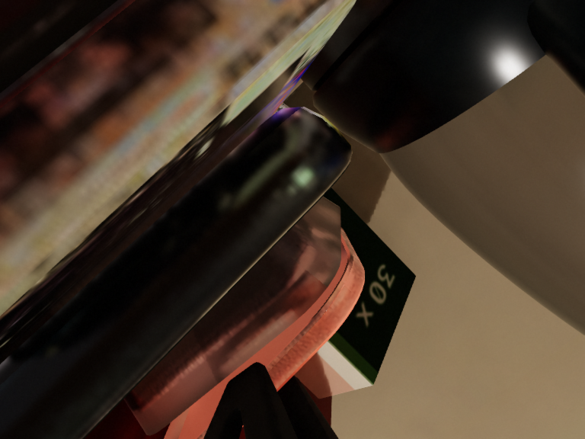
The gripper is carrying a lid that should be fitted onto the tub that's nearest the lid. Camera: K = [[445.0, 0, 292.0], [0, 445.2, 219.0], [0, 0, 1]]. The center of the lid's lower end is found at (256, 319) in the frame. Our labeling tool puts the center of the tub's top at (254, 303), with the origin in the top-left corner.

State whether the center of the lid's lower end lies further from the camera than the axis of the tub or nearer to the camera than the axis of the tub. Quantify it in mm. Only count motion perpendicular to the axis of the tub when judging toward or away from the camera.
further, 5 mm
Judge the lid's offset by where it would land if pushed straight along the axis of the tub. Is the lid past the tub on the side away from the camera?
Yes
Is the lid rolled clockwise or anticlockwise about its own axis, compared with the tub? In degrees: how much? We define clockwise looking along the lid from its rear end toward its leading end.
clockwise, 8°
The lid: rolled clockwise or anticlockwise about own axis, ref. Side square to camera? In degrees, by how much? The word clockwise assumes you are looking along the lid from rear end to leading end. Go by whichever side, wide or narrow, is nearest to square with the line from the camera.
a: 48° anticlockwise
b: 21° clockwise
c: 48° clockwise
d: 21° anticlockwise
d
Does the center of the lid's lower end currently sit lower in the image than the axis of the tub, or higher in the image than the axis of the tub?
lower
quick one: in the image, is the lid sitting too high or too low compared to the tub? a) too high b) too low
b
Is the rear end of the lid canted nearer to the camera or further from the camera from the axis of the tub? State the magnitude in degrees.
nearer, 1°
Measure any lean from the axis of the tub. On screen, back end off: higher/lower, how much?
Higher, 4°
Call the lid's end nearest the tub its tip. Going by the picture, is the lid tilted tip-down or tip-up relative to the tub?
tip-down
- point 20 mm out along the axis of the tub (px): (287, 335)
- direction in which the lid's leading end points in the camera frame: [-0.74, -0.66, -0.13]
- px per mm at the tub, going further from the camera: 0.5
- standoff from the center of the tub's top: 7 mm
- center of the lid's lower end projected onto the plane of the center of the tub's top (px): (245, 308)
